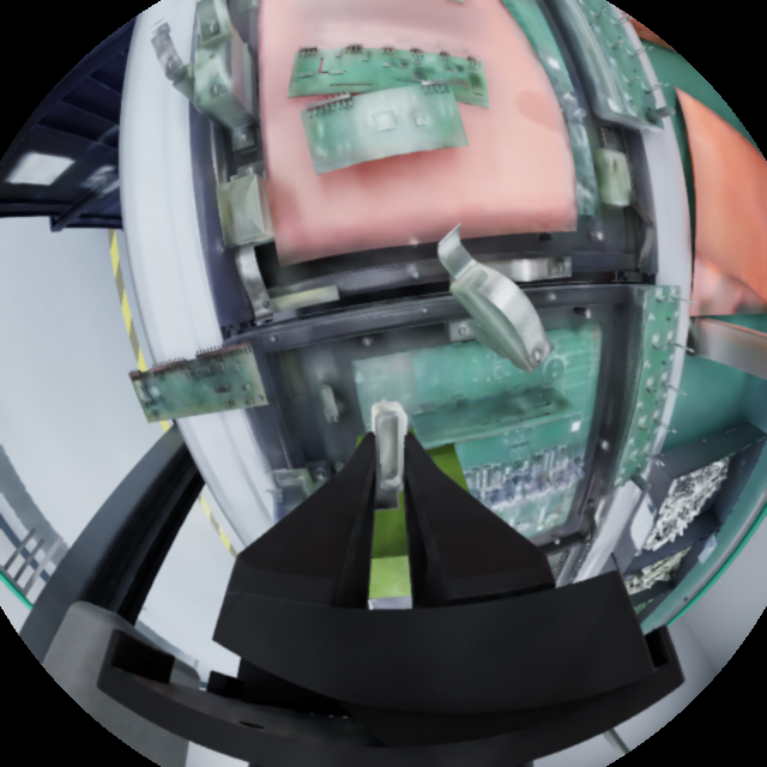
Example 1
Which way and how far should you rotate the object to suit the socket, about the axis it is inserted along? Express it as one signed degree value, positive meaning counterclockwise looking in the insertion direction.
-9°
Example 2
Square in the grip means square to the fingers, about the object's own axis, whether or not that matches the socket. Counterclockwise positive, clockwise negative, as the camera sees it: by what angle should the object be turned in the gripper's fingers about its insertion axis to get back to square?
-9°
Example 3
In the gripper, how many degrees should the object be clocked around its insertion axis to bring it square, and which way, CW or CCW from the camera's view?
9° CW
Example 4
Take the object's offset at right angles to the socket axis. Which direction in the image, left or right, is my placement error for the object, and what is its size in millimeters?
Right, 3.4 mm
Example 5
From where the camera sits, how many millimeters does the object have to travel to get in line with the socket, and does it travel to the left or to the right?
3.4 mm, to the left
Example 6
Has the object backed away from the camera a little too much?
No
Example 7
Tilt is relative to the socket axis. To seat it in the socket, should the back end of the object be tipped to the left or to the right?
left
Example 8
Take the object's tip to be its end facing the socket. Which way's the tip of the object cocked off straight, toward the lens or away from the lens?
Toward
